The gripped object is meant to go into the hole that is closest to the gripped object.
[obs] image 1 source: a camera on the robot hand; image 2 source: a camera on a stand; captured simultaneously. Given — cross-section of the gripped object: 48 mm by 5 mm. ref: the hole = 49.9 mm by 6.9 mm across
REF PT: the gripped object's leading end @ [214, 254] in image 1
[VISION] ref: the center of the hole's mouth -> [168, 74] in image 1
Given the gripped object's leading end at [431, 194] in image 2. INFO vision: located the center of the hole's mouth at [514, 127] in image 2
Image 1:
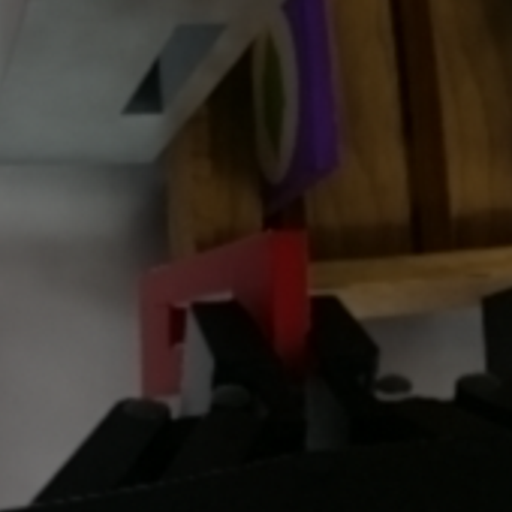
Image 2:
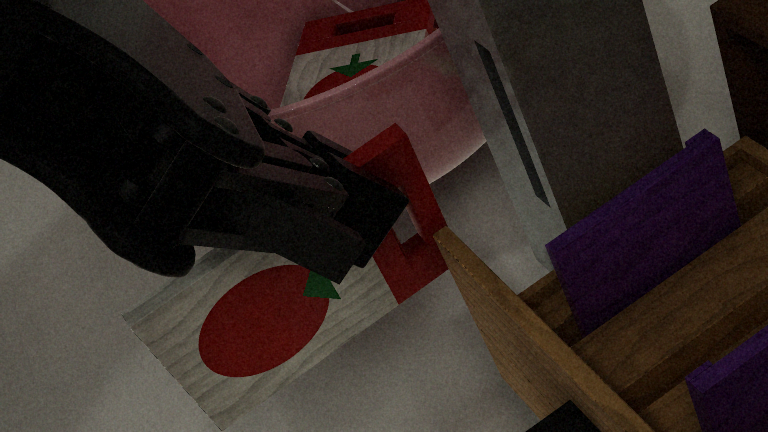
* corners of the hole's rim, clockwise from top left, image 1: [177, 24], [230, 22], [162, 114], [118, 115]
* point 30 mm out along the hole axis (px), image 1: [179, 285]
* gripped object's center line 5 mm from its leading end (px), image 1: [215, 290]
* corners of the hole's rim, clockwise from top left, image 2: [473, 39], [489, 50], [551, 208], [535, 195]
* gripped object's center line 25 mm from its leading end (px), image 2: [341, 258]
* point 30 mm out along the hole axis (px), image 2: [409, 199]
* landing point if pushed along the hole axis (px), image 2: [523, 132]
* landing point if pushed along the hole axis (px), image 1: [203, 70]
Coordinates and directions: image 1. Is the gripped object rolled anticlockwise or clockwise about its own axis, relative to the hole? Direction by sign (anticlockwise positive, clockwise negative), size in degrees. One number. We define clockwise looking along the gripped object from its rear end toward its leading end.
-10
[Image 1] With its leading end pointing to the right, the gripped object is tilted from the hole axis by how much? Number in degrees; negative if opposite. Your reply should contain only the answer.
1
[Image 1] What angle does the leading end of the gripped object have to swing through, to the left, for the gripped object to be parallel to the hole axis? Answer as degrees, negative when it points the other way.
1
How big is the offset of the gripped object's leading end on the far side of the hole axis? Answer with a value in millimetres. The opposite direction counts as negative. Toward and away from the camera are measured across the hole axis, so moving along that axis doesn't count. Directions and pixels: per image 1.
-0.4
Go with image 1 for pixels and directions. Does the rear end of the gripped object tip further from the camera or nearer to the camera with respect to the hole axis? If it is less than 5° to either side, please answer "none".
none
